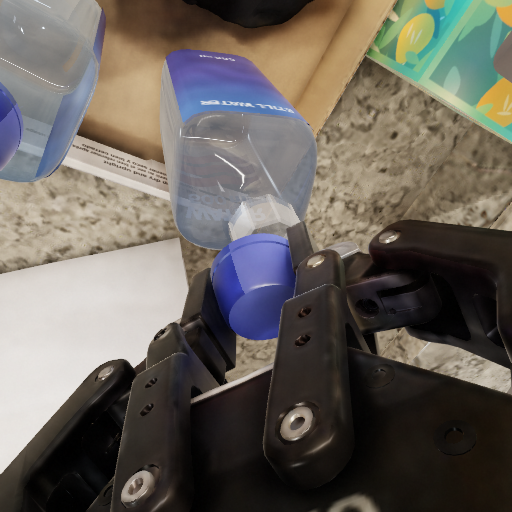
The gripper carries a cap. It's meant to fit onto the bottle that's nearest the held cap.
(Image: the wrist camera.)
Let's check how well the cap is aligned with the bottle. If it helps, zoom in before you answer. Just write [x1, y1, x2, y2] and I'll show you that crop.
[140, 130, 360, 350]
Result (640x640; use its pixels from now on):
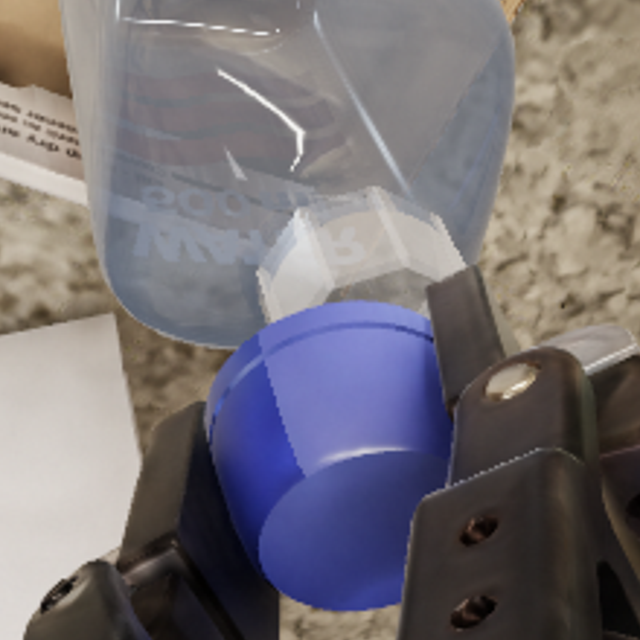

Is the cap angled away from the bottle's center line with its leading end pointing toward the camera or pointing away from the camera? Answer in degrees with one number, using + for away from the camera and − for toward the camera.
-4

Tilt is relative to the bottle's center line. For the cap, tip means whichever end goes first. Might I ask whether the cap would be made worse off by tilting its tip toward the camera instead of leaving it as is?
Yes

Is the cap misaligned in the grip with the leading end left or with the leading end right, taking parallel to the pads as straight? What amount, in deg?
0 degrees

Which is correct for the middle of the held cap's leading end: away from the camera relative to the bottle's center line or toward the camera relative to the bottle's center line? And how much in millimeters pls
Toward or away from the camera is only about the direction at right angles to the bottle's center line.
2.1 mm away

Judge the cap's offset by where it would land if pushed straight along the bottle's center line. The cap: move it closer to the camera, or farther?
Closer

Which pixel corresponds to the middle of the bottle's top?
(386, 350)

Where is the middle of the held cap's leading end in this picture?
(336, 401)

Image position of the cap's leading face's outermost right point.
(463, 358)

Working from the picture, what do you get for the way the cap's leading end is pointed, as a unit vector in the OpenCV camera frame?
[-0.19, -0.64, 0.74]

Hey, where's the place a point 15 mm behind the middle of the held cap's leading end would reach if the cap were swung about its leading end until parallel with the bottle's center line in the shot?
(364, 484)

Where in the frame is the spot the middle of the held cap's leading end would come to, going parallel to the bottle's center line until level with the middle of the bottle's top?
(331, 385)
